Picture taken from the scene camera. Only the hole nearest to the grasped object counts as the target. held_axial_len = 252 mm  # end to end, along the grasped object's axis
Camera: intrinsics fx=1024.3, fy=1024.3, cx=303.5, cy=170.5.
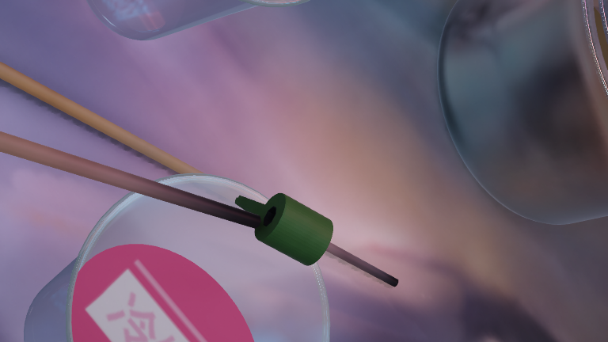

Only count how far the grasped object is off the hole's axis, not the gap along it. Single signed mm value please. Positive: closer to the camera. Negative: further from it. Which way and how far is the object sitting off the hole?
-3.1
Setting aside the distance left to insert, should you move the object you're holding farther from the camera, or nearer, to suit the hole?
Nearer
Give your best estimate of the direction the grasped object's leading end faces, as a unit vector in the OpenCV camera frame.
[0.76, 0.28, 0.58]
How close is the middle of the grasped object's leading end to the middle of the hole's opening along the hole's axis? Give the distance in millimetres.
1.8 mm
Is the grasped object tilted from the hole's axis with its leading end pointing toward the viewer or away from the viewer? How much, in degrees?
11.6 degrees away
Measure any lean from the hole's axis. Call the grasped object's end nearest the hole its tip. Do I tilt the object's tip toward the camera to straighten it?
Yes.
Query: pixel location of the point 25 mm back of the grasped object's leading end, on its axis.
(193, 201)
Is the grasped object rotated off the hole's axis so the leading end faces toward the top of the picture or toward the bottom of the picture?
up
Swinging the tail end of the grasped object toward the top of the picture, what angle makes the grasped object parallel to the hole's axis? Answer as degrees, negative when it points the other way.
9.0
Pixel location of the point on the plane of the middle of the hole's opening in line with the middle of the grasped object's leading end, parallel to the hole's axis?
(261, 224)
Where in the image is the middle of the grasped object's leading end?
(256, 221)
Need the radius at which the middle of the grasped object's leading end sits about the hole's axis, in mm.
4.8
